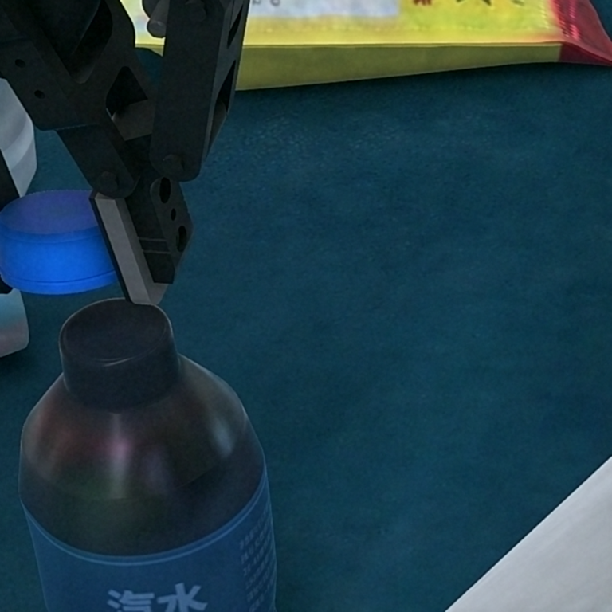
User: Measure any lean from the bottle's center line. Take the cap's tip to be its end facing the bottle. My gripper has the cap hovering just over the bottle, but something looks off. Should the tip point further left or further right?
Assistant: Further right.
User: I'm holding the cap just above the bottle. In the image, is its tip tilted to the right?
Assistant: No
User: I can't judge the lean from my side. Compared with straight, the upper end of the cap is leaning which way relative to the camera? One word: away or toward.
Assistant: away
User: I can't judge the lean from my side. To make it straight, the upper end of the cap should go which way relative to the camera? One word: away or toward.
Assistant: toward
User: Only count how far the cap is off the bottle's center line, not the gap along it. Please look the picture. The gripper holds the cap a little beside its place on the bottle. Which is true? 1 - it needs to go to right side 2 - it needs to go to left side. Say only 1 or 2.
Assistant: 1
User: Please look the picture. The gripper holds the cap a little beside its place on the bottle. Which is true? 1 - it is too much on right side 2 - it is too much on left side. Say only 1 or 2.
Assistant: 2
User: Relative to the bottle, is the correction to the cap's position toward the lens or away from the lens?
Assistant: Toward the lens
